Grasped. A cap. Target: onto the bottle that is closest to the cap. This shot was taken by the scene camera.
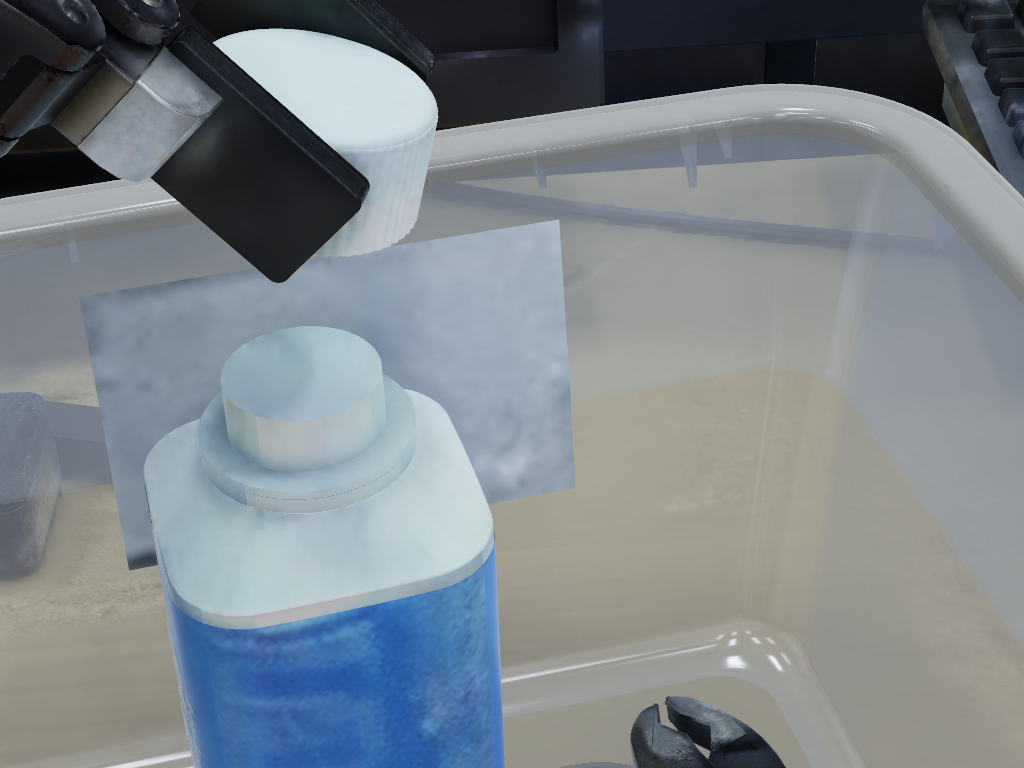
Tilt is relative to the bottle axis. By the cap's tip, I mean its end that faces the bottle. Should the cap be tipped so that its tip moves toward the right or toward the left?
Its tip should move toward the right.
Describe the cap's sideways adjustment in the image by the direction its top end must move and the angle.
Left, 15°
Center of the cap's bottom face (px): (296, 192)
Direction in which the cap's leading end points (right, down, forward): [-0.22, 0.81, 0.55]
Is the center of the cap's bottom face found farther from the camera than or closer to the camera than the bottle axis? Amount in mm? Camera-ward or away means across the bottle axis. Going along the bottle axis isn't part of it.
Farther, 3.9 mm
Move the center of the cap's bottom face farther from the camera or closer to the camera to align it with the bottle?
Closer
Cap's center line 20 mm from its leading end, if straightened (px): (285, 84)
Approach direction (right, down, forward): [0.03, 0.81, 0.59]
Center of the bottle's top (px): (301, 372)
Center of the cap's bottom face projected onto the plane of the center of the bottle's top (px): (314, 357)
